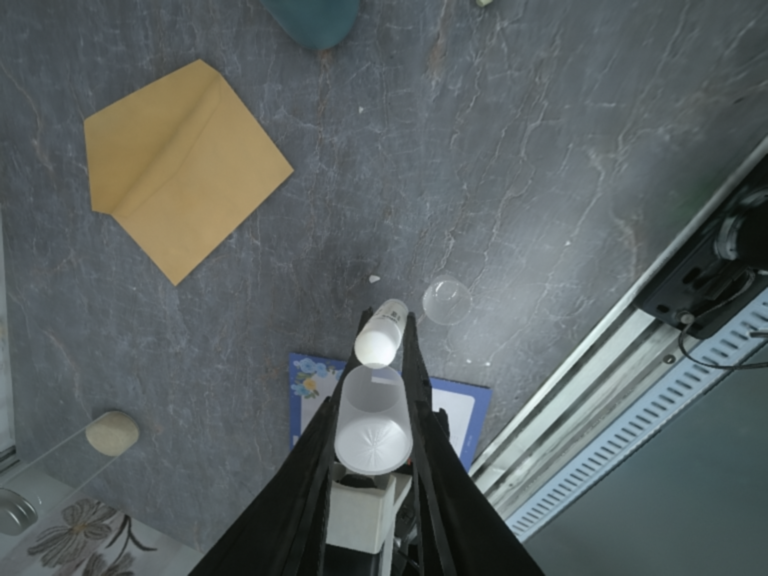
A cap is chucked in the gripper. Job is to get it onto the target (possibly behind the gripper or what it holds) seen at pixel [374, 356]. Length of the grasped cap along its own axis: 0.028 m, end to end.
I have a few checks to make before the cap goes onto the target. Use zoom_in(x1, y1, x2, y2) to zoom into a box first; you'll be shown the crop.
zoom_in(320, 290, 520, 490)
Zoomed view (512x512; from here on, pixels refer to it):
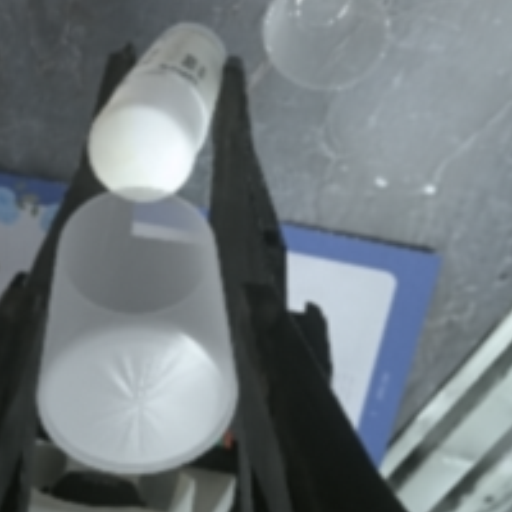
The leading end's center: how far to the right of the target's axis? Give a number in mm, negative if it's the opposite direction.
4.4
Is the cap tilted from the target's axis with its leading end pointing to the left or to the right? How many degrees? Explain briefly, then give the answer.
Leading end at (137, 254)
20 mm back along its center line: (137, 353)
If it were straight, that would be at (108, 351)
The difference has a component of 28.3 px to the right
At about 7.47 px/mm, that's 28.3 / 7.47 = 3.8 mm
Its tail end leans asin(3.8 / 20) = 11° that way, so its leading end points to the left
=> 11 degrees left
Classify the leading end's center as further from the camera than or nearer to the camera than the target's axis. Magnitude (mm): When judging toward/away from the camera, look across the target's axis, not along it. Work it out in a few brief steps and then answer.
Leading end at (137, 254), target at (138, 169)
Gap along the axis ≈ 33.1 mm
Pushed straight on, it lands at (168, 148)
Its miss has a component of 29.9 px nearer to the camera
Scale that way ≈ 4.15 px/mm
Offset = 29.9 / 4.15 = 7.2 mm
=> 7.2 mm nearer
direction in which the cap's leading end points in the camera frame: [-0.04, -0.32, 0.95]
